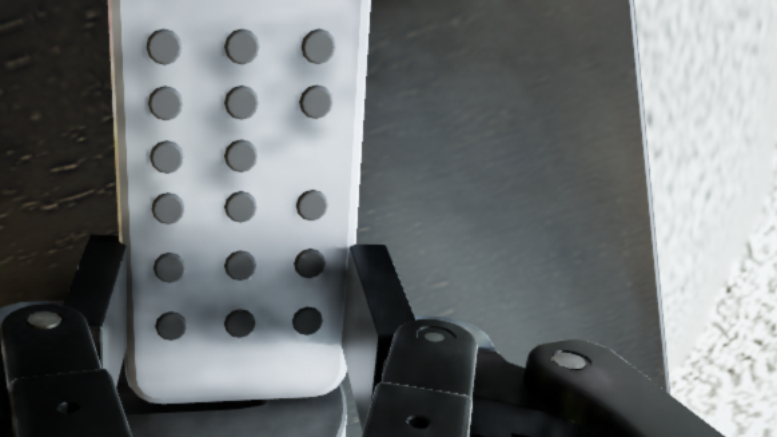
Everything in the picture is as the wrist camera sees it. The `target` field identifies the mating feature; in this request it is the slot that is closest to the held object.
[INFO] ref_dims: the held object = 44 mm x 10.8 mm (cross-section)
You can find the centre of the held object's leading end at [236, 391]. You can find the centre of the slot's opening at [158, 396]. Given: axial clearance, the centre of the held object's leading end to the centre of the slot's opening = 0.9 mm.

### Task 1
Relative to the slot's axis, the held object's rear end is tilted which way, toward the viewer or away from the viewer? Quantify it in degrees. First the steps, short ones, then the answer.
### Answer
If it were straight, the held object would be seen about 55° from end-on
It's seen about 59° from end-on
Its rear end leans 59 - 55 = 4° away from the viewer, so its leading end points toward the viewer
Answer: 4° away

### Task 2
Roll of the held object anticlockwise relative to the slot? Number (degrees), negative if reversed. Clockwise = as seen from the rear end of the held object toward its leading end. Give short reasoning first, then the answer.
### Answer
Across its leading end, its midline runs from [141, 395] to [329, 387]
Matched to the slot, that would run from [141, 395] to [329, 387]
So it's rolled about 0°
Answer: 0

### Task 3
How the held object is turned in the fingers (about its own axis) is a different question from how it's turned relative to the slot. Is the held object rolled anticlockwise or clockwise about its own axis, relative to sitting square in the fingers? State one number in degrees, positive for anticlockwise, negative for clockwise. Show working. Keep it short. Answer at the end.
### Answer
Across its leading end, its midline runs from [141, 395] to [329, 387]
Square in the fingers, that would run from [141, 391] to [330, 391]
So it's rolled about 5° anticlockwise
Answer: 5
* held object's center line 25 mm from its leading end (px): [237, 278]
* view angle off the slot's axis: 55°
